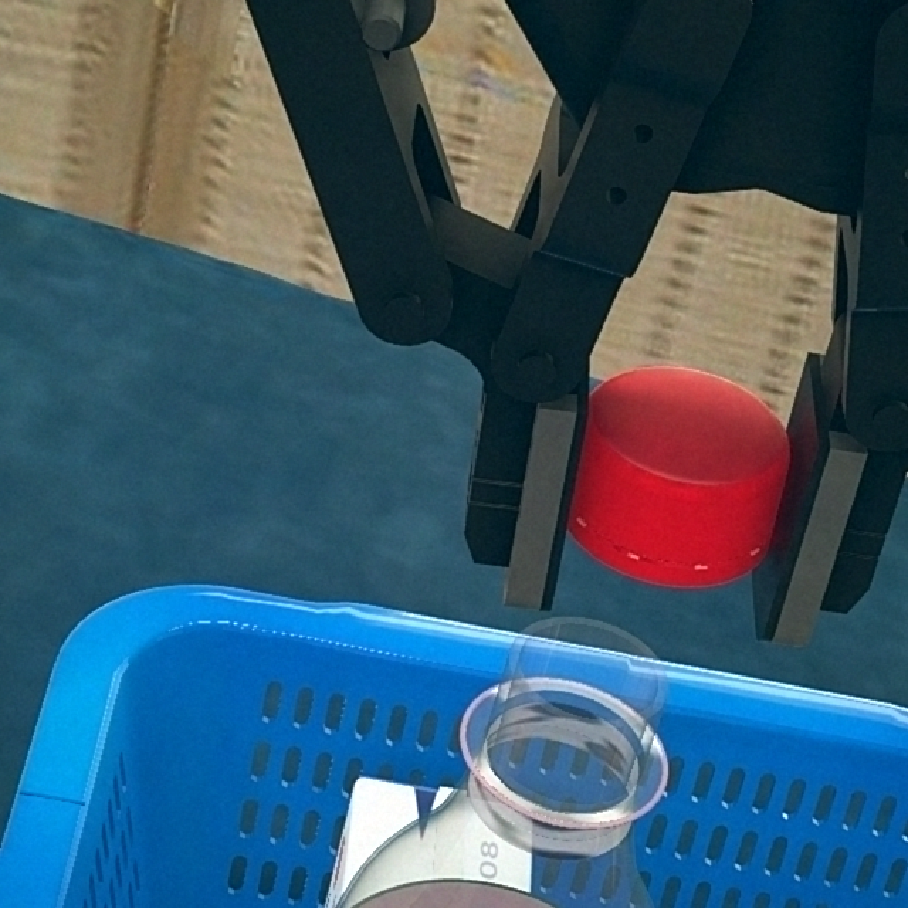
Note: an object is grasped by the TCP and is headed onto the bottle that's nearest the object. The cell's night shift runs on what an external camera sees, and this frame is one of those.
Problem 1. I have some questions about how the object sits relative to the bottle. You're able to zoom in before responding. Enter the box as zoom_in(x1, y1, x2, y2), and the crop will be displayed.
zoom_in(440, 400, 900, 860)
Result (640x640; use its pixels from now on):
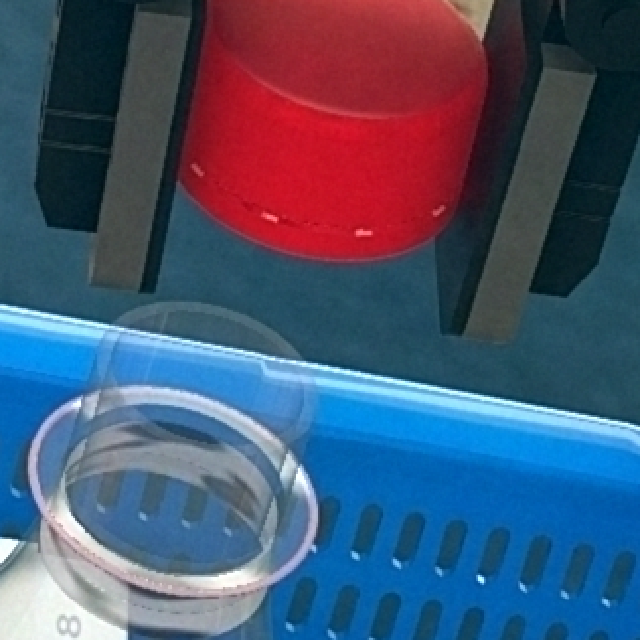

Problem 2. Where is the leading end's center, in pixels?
(313, 163)

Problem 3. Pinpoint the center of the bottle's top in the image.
(207, 376)

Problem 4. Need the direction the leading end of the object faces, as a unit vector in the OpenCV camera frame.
[-0.14, 0.79, 0.60]

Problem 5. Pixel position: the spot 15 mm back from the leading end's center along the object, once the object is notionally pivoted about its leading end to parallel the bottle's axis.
(349, 47)

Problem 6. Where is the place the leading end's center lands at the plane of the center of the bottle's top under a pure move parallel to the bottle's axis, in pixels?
(241, 392)

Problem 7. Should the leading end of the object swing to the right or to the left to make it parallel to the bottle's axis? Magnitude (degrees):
Left, 3°

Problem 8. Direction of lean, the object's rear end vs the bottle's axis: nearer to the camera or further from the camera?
Nearer

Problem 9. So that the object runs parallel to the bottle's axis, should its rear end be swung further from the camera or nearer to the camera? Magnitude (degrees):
Further, 2°

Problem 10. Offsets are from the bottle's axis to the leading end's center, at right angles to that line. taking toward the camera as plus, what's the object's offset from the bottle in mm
+1 mm

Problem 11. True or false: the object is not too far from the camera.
True

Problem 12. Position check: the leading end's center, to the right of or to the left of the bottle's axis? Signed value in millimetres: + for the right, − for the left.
+4

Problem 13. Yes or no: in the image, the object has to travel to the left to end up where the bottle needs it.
Yes
